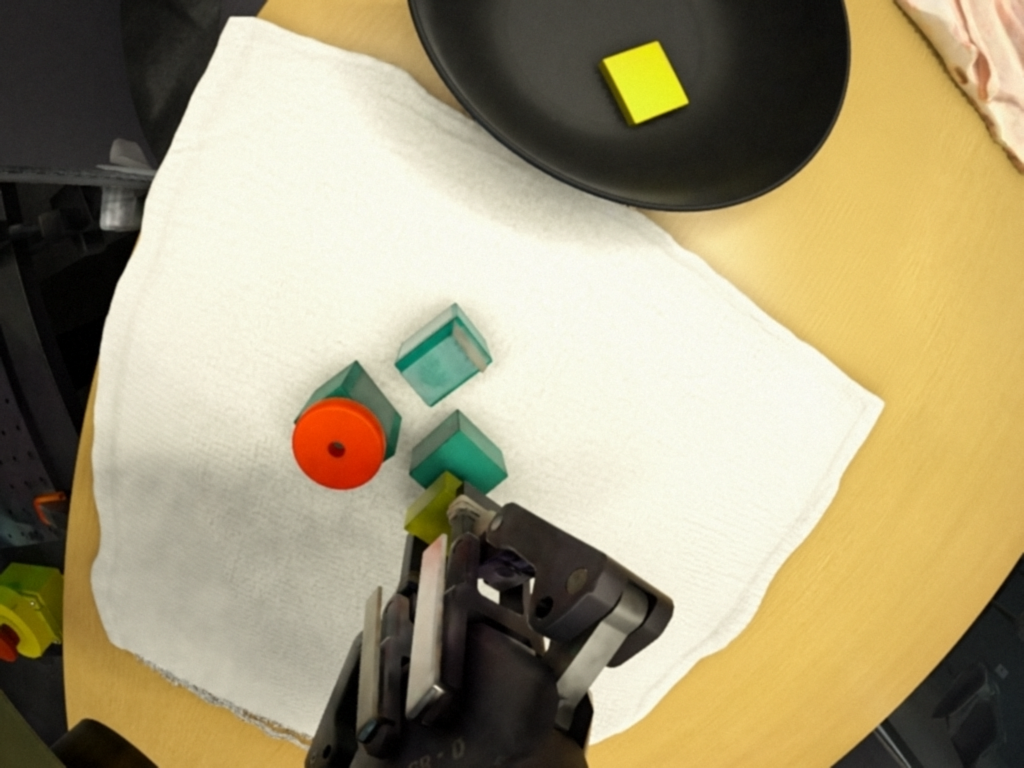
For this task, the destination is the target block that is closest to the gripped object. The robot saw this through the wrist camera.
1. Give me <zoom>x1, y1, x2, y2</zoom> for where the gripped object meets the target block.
<zoom>360, 400, 550, 590</zoom>
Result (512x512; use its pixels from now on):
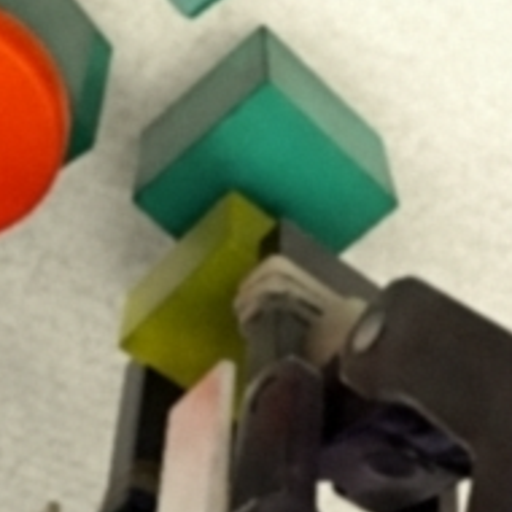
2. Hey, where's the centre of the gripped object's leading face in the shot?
(249, 294)
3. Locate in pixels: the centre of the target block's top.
(266, 205)
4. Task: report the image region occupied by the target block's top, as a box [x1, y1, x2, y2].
[127, 78, 403, 320]
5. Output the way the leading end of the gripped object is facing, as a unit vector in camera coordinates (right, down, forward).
[-0.08, -0.35, 0.93]
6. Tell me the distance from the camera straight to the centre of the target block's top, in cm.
22.2 cm
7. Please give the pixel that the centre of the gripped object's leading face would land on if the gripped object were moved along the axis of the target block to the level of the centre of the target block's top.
(248, 266)
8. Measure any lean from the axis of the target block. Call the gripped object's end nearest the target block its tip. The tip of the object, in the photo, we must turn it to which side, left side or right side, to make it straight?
left
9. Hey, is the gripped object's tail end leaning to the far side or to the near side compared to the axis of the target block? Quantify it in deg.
Far side, 2 degrees
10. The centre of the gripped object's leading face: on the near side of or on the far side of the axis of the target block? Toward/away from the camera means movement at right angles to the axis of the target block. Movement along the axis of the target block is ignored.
Far side
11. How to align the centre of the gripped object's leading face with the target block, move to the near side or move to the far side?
Near side
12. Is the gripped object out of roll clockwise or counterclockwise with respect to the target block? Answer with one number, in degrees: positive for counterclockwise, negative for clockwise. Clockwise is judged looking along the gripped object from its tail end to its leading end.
5
